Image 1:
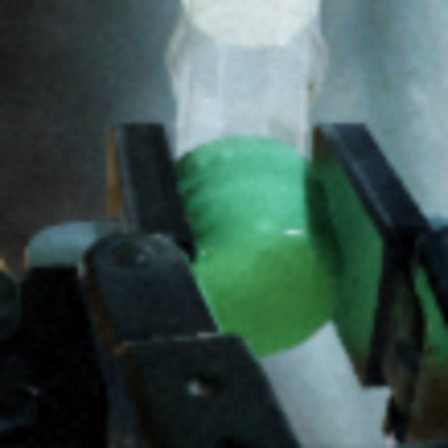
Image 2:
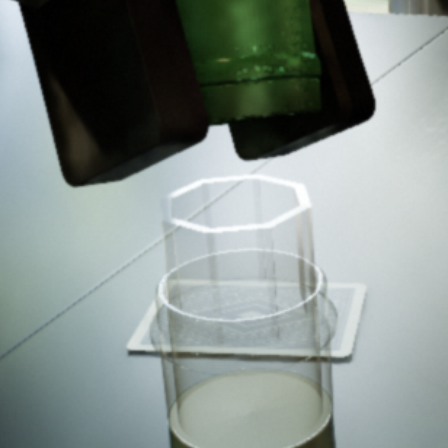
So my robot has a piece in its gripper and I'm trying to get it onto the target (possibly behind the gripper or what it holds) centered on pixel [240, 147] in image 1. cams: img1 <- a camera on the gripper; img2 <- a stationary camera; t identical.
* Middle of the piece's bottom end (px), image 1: (234, 204)
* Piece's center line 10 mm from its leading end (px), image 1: (245, 251)
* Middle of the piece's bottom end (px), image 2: (224, 123)
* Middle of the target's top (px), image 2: (234, 202)
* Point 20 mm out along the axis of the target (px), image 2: (222, 54)
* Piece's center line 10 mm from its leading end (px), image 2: (216, 45)
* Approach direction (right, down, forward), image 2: [0.06, 0.94, 0.33]
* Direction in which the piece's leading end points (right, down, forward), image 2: [0.11, 0.99, 0.01]
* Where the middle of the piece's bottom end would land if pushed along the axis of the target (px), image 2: (231, 202)
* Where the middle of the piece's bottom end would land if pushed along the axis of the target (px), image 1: (238, 145)
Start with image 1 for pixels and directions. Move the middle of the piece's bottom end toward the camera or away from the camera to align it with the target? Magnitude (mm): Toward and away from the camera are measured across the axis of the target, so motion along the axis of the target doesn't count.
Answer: 0.3 mm away
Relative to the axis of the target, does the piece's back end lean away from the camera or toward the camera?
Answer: Toward
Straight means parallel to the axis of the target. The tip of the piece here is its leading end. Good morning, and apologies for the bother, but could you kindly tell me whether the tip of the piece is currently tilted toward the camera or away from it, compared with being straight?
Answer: Away
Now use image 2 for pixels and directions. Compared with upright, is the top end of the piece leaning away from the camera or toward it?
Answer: away
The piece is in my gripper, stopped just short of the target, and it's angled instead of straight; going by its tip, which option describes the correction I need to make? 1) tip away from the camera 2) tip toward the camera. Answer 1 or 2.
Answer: 1
